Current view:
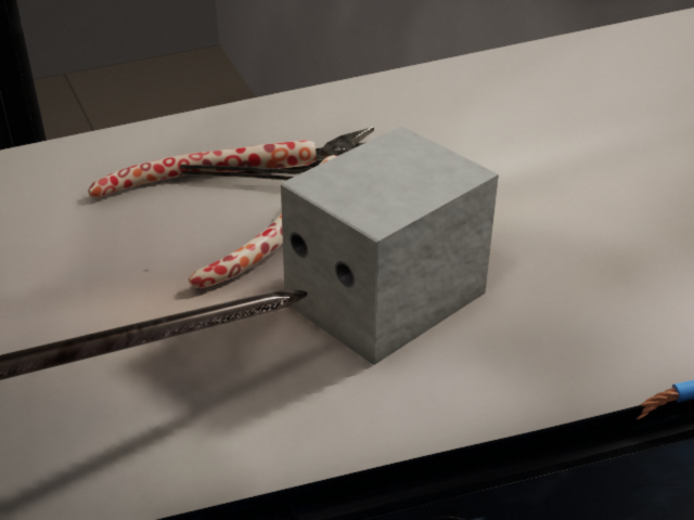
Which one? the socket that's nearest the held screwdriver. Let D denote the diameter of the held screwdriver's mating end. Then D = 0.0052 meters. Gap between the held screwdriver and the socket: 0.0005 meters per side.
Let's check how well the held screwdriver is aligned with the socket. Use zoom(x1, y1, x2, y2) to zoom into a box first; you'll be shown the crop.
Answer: zoom(220, 200, 400, 380)
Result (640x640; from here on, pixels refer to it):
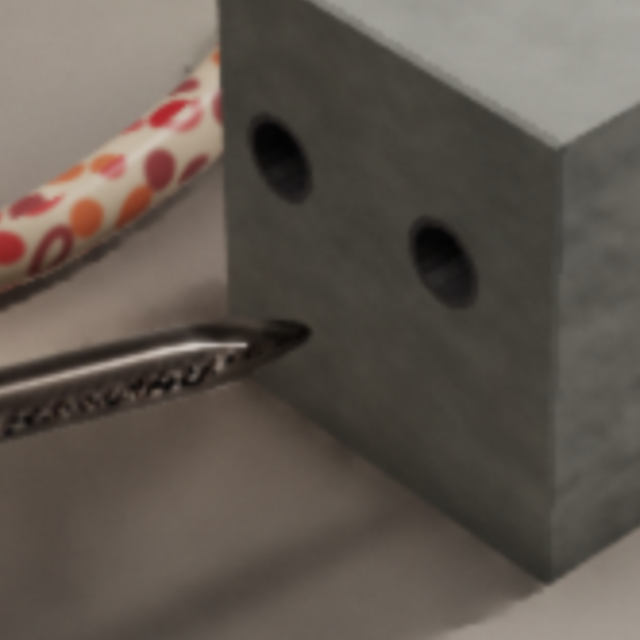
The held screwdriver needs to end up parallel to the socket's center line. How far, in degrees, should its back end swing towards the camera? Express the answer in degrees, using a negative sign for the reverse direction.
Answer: -5
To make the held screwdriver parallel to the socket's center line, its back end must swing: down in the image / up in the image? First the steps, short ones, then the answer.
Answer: Leading end at [305, 331]
20 mm back along its center line: [73, 388]
If it were straight, that would be at [88, 454]
The difference has a component of 64.6 px up in the image
At about 14.55 px/mm, that's 64.6 / 14.55 = 4.4 mm
Its back end leans asin(4.4 / 20) = 13° that way, so its leading end points down in the image
So: Down
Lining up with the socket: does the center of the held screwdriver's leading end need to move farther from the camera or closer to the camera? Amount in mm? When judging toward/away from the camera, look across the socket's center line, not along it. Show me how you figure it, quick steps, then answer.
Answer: Leading end at [305, 331], socket at [443, 263]
Gap along the axis ≈ 12.7 mm
Pushed straight in, it lands at [433, 259]
Its miss has a component of 6.2 px farther from the camera
Scale that way ≈ 7.45 px/mm
Offset = 6.2 / 7.45 = 0.8 mm
So: Closer, 0.8 mm
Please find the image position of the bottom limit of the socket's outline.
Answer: [463, 300]
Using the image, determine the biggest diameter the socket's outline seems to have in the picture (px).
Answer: 83 px
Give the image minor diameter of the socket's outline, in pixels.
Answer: 46 px
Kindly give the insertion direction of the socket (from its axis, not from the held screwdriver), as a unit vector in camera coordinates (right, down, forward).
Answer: [0.73, -0.40, 0.56]
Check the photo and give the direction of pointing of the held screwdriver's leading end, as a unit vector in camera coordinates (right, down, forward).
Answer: [0.77, -0.18, 0.61]
